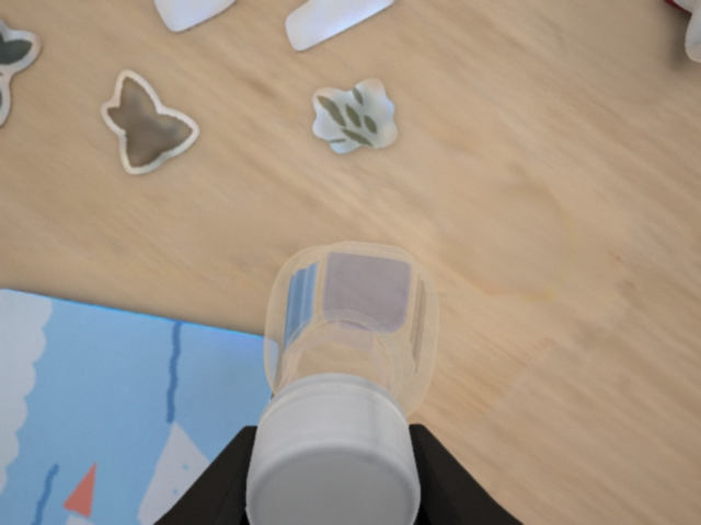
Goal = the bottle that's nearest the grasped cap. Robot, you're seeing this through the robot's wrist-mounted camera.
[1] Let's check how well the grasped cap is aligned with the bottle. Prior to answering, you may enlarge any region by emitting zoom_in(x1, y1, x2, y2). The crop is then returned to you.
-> zoom_in(170, 275, 420, 525)
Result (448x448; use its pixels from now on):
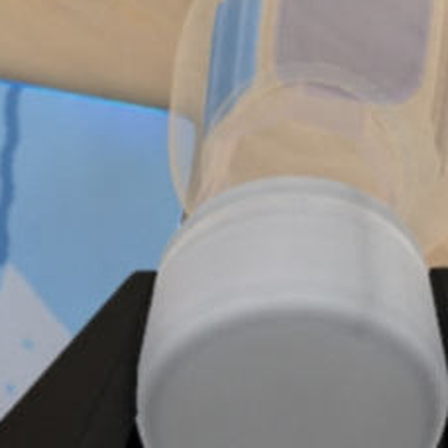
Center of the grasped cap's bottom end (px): (292, 273)
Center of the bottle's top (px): (294, 206)
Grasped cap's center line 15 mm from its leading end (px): (292, 371)
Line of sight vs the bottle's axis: 19°
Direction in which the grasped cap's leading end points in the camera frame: [-0.03, -0.40, 0.91]
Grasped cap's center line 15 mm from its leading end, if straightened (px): (278, 329)
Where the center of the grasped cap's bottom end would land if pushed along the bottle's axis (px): (299, 246)

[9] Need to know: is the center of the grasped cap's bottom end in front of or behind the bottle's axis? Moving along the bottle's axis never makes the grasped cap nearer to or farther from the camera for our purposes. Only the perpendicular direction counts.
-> Behind

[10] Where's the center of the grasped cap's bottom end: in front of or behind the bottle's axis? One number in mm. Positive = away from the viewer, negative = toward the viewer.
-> 5.0

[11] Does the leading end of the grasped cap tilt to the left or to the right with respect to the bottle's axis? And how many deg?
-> Left, 10°

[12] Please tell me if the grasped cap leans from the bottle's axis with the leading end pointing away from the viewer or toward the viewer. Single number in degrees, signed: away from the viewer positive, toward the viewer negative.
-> -18

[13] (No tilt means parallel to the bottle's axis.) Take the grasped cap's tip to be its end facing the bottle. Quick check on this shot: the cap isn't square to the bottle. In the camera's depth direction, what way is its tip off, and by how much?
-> Toward the camera, 18°
